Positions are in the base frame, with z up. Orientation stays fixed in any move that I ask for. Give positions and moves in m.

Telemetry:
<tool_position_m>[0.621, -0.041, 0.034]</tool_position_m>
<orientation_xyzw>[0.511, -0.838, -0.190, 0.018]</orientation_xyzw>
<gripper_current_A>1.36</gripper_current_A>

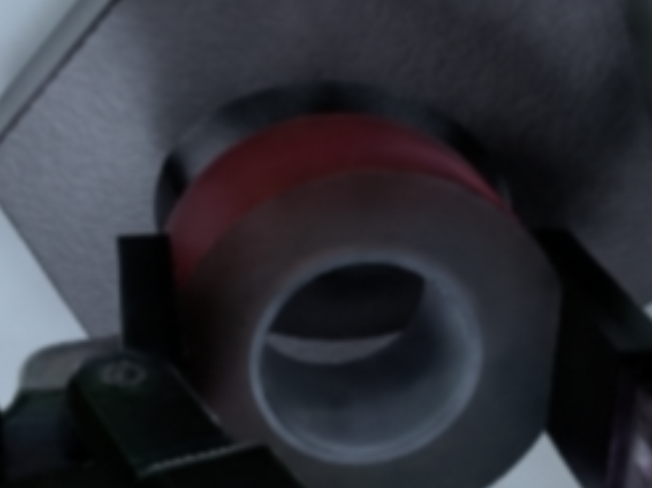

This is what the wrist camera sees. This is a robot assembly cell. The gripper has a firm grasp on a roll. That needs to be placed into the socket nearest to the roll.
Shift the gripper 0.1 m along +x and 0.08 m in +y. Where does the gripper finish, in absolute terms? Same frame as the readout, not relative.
[0.721, 0.039, 0.034]

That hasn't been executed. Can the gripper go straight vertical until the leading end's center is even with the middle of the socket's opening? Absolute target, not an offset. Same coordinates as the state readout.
[0.621, -0.041, 0.021]
